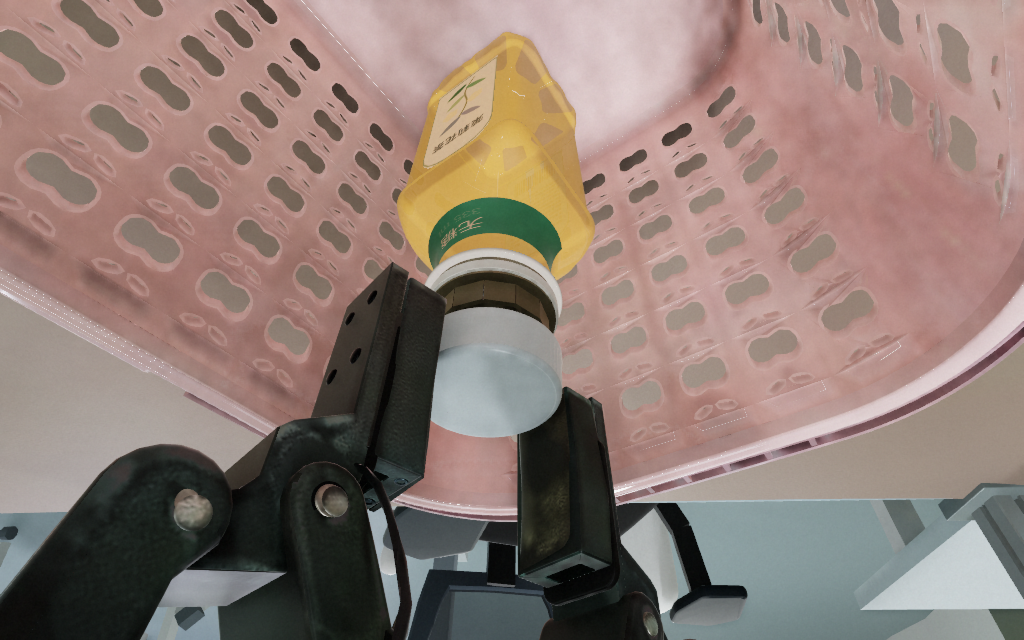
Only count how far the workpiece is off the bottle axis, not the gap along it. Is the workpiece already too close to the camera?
Yes

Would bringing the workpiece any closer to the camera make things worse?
Yes
